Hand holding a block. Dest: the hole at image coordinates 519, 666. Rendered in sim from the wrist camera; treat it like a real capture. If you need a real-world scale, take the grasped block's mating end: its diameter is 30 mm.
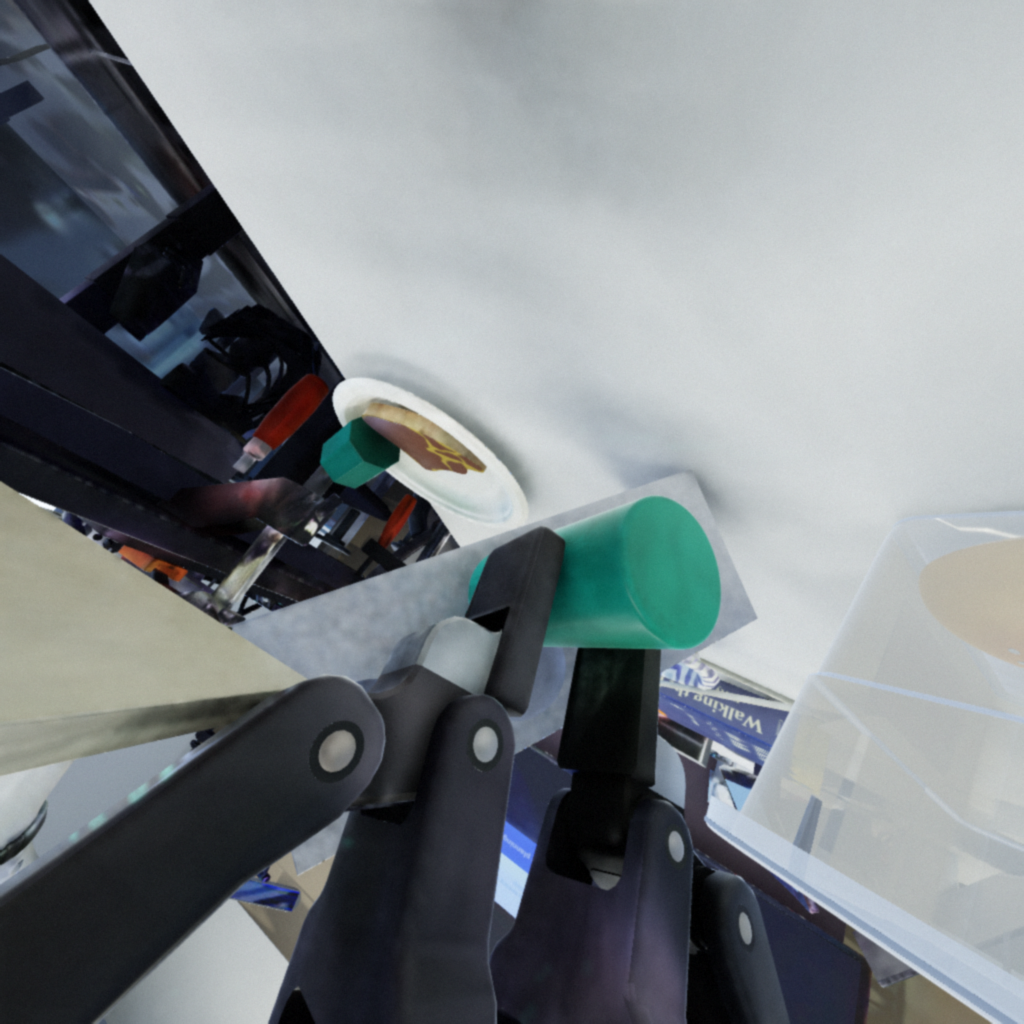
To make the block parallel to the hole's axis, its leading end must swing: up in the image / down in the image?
Up
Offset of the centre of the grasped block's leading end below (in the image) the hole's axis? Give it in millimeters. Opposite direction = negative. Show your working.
Leading end at (509, 596), hole at (519, 666)
Gap along the axis ≈ 6.5 mm
Pushed straight in, it lands at (503, 596)
Its miss has a component of 64.9 px up in the image
Scale that way ≈ 3.2 px/mm
Offset = 64.9 / 3.2 = 20.3 mm
So: -20.3
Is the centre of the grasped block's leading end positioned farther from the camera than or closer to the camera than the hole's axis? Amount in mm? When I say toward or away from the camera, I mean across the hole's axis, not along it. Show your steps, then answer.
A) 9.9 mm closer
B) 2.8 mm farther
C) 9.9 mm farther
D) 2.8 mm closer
Leading end at (509, 596), hole at (519, 666)
Gap along the axis ≈ 6.5 mm
Pushed straight in, it lands at (503, 596)
Its miss has a component of 29.3 px closer to the camera
Scale that way ≈ 2.95 px/mm
Offset = 29.3 / 2.95 = 9.9 mm
So: A
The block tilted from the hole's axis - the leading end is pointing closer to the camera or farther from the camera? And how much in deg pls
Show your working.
If it were straight, the block would be seen about 16° from end-on
It's seen about 32° from end-on
Its rear end leans 32 - 16 = 16° farther from the camera, so its leading end points closer to the camera
So: Closer, 16 degrees
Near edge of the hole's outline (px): (472, 657)
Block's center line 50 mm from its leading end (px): (634, 575)
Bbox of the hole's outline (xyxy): [470, 616, 565, 720]
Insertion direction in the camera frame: [-0.27, 0.23, 0.93]
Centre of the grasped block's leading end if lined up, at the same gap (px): (526, 669)
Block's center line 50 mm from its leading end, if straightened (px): (578, 590)
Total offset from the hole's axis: 22.6 mm
